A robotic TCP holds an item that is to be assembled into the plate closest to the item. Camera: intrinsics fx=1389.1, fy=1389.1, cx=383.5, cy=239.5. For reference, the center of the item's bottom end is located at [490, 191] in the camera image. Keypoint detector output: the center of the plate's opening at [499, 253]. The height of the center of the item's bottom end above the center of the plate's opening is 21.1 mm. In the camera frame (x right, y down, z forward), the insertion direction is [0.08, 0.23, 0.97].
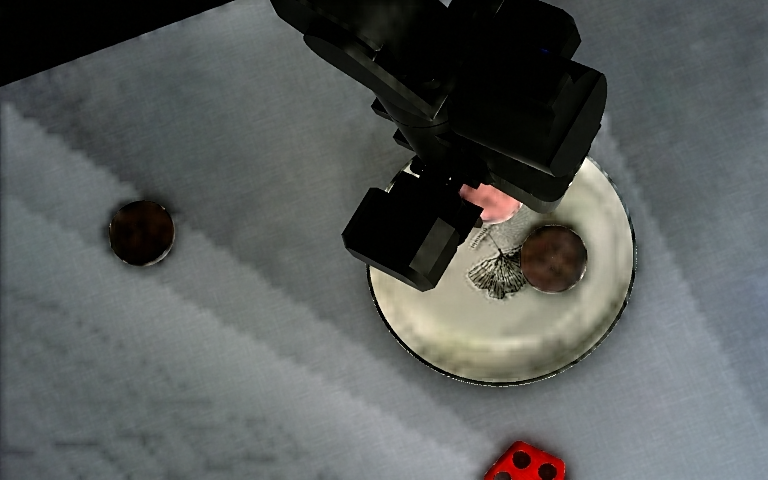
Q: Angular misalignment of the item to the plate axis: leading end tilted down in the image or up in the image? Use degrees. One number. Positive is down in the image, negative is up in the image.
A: +2.2
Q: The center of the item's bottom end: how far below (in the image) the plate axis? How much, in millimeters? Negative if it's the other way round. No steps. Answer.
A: -36.7
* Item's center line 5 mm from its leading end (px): [490, 189]
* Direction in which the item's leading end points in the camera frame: [0.13, 0.26, 0.96]
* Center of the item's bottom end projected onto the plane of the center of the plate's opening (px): [490, 199]
